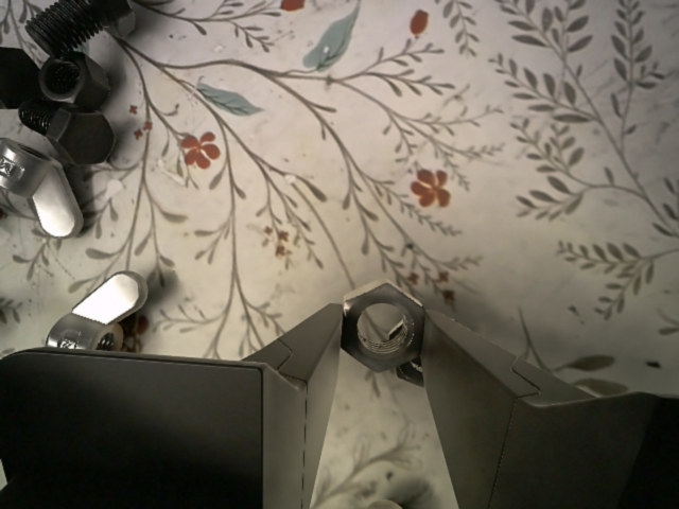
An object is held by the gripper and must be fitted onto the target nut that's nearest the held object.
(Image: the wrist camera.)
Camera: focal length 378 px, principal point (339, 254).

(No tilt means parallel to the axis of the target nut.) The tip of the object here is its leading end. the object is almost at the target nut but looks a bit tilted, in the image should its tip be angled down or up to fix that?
its tip should be angled down.

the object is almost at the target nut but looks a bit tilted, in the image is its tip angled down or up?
its tip is angled up.

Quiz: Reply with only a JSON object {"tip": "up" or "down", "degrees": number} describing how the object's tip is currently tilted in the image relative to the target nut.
{"tip": "up", "degrees": 11}

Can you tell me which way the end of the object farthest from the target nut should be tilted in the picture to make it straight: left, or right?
Left

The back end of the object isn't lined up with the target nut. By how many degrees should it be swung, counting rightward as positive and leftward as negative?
-6°

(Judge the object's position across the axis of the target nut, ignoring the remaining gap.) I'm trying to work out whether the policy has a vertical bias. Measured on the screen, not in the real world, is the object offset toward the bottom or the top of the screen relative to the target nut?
Top

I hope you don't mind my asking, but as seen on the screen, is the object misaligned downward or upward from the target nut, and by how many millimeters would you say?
Upward, 10 mm

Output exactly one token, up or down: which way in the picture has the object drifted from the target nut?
up

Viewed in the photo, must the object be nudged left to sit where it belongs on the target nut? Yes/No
No

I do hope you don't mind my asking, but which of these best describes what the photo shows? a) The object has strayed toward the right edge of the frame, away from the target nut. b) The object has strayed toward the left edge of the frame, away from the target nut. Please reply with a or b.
b

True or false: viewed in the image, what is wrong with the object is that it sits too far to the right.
False
